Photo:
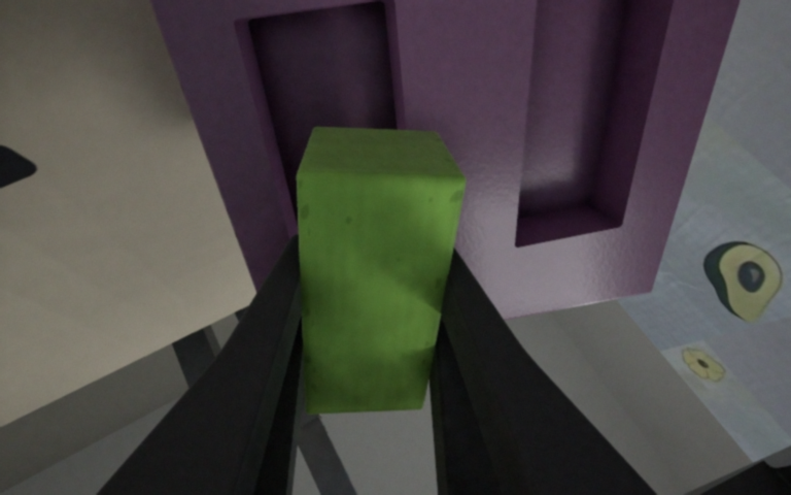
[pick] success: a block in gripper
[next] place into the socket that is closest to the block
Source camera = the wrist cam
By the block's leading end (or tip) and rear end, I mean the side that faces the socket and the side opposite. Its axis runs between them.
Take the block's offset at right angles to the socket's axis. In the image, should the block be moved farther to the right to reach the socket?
No
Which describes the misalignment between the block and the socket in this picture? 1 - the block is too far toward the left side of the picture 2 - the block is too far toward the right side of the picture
2
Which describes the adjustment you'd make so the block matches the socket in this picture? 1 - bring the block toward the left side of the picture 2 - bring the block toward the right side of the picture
1
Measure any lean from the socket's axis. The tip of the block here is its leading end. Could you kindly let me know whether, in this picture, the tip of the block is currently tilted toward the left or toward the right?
The tip is tilted toward the right.
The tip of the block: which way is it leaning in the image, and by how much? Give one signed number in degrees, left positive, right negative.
-4°
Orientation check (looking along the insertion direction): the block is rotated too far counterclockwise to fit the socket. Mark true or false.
False
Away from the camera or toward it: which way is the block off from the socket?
away
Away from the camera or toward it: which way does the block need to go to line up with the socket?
toward
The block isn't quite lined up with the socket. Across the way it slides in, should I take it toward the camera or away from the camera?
toward
